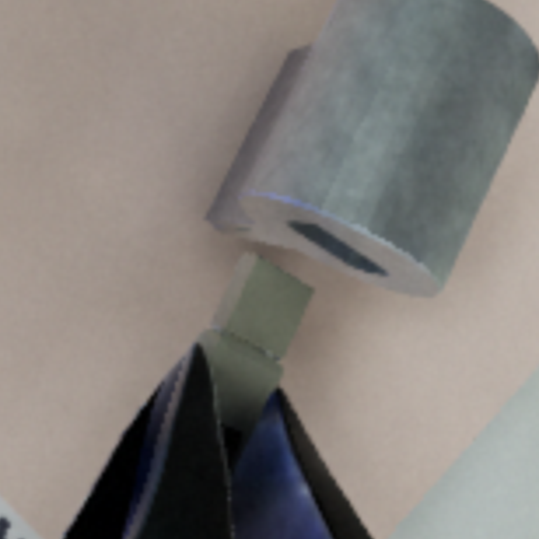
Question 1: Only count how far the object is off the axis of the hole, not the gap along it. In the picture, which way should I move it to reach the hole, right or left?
right

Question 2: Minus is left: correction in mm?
6 mm
